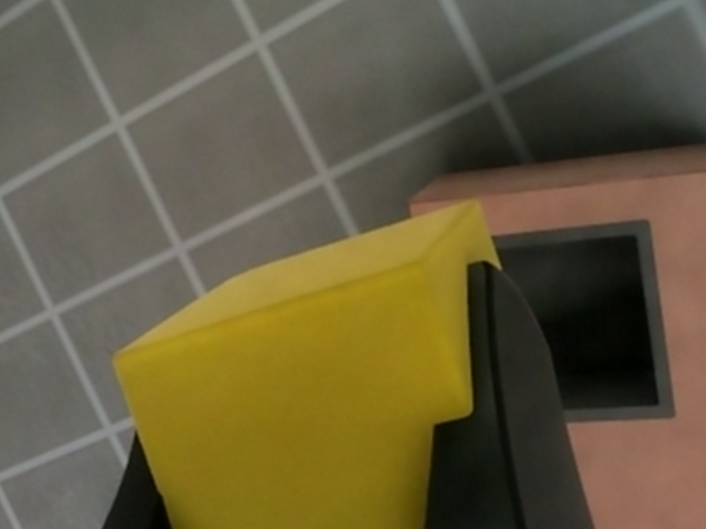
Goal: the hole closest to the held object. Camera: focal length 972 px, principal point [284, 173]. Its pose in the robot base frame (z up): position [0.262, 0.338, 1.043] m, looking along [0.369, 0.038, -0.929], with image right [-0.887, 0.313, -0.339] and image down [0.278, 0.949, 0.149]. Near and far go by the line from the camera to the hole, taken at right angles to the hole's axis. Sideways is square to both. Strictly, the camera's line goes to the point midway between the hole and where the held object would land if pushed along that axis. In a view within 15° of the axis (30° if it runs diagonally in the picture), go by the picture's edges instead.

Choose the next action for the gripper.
Twist the held object 11° clockwise, as seen from its tail end. Move the held object 20.3 mm right and 12.3 mm away from the camera. Then guide it straight in.
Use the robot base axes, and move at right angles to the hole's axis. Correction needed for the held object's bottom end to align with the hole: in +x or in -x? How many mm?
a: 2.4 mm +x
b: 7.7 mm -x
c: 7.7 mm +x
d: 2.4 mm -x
b
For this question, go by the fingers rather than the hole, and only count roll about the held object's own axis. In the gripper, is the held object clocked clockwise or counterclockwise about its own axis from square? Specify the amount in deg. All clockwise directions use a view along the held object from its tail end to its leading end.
0°
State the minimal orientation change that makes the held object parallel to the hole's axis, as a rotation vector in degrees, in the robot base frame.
[0, 0, 0]
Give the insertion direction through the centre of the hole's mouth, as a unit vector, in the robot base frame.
[0.00, 0.00, -1.00]
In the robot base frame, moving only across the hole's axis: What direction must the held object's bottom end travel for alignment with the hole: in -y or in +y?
+y
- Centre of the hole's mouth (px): [556, 327]
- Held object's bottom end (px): [394, 363]
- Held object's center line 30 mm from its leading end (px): [322, 460]
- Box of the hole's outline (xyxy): [458, 234, 659, 413]
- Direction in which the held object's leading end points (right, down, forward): [0.35, -0.15, 0.93]
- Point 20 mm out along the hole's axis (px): [548, 359]
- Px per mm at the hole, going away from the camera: 4.7
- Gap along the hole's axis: 81.4 mm
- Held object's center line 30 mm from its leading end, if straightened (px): [324, 461]
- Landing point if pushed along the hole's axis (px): [486, 233]
